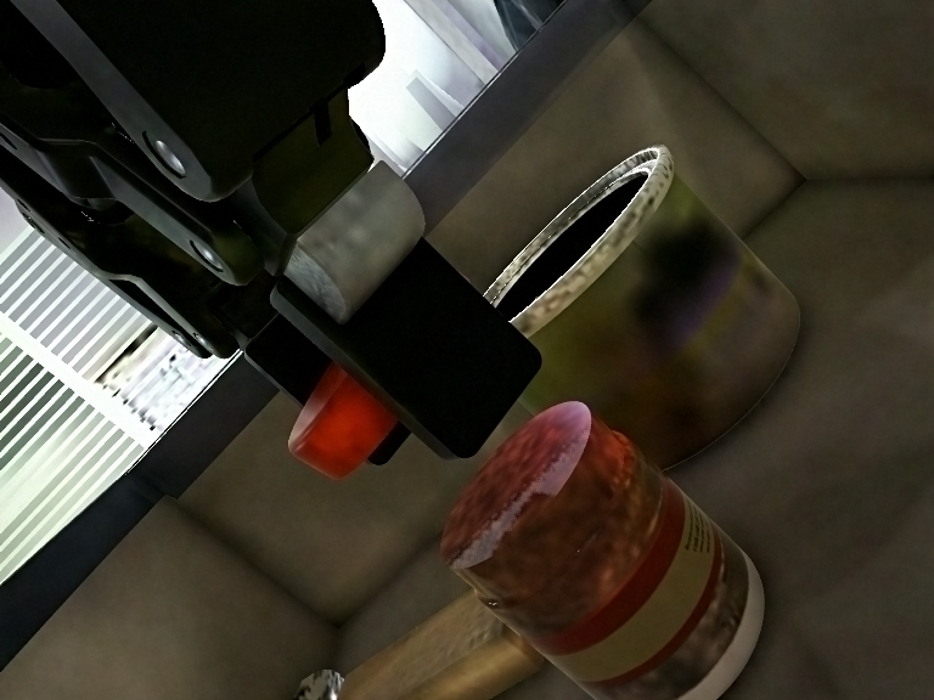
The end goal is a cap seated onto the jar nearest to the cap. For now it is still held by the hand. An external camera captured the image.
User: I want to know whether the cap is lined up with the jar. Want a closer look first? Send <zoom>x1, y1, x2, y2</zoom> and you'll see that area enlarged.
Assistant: <zoom>260, 150, 740, 630</zoom>
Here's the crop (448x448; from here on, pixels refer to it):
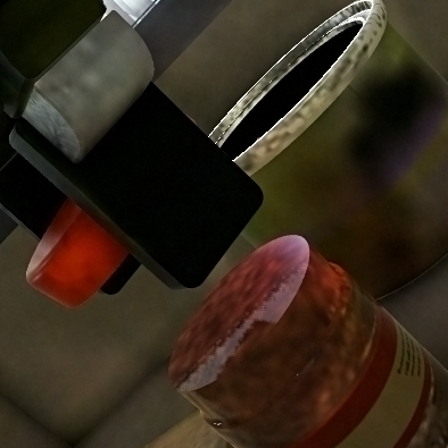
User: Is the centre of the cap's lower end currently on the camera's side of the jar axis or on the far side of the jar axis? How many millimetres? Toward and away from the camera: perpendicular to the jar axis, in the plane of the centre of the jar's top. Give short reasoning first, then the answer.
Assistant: Leading end at [131, 212], jar at [235, 308]
Gap along the axis ≈ 29.2 mm
Pushed straight on, it lands at [235, 306]
Its miss has a component of 0.7 px away from the camera
Scale that way ≈ 1.78 px/mm
Offset = 0.7 / 1.78 = 0.4 mm
Answer: 0.4 mm to the far side
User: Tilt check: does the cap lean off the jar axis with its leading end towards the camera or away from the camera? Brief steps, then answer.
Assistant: If it were straight, the cap would be seen about 82° from end-on
It's seen about 80° from end-on
Its tail end leans 82 - 80 = 2° towards the camera, so its leading end points away from the camera
Answer: Away
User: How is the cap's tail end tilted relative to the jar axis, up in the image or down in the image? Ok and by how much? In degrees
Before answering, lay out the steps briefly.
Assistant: Leading end at [131, 212]
10 mm back along its center line: [88, 183]
If it were straight, that would be at [93, 177]
The difference has a component of 7.9 px down in the image
At about 5.21 px/mm, that's 7.9 / 5.21 = 1.5 mm
Its tail end leans asin(1.5 / 10) = 9° that way, so its leading end points up in the image
Answer: 9° down
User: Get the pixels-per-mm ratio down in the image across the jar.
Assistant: 4.9
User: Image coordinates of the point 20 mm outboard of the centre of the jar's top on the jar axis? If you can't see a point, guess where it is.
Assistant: [164, 244]
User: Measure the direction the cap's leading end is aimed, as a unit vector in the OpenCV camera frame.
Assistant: [0.80, 0.55, 0.24]
